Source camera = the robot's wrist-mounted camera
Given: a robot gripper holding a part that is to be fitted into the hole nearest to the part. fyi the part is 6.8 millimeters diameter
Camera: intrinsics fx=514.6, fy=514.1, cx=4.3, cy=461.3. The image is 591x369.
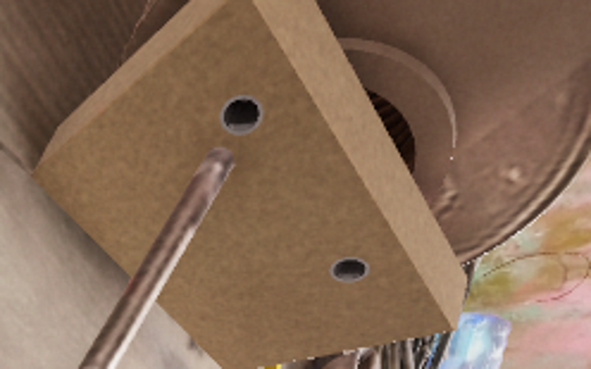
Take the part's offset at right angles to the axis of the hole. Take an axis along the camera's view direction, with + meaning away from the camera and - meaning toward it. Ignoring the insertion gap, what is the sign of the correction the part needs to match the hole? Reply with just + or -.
+

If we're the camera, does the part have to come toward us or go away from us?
away from us

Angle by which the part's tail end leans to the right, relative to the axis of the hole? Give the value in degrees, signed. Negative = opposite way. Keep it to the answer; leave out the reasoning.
-7

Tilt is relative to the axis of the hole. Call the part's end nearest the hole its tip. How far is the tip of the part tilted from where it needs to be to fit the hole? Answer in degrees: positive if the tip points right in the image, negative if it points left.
+7°

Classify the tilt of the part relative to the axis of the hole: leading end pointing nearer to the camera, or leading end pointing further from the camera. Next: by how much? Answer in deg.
nearer, 3°

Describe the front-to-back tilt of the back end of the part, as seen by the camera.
Leaning away from the camera

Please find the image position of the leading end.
(219, 160)

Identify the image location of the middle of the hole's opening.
(241, 115)

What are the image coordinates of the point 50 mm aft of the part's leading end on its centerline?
(118, 331)

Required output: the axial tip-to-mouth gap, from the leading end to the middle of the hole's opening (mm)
20.0 mm

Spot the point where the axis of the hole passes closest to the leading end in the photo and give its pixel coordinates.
(217, 174)

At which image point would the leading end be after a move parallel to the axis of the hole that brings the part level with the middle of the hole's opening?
(244, 100)

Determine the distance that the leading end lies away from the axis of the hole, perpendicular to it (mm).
3.7 mm
